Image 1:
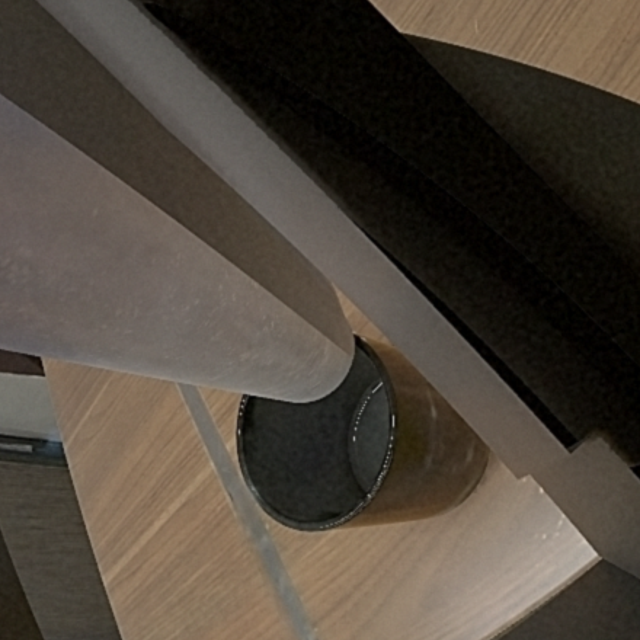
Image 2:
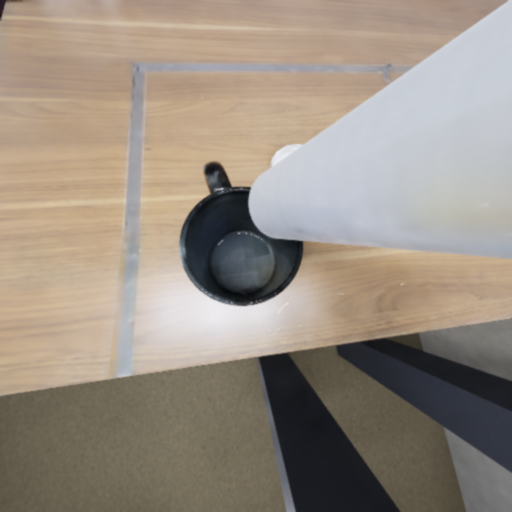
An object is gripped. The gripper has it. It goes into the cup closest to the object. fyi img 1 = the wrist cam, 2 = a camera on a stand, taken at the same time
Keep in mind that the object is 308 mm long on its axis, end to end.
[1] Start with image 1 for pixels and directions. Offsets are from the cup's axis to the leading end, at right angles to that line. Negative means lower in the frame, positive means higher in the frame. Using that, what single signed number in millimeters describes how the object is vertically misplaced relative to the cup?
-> +32.7 mm

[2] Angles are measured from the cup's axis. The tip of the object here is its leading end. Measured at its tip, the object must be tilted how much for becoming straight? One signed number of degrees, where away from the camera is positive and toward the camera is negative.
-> -28°
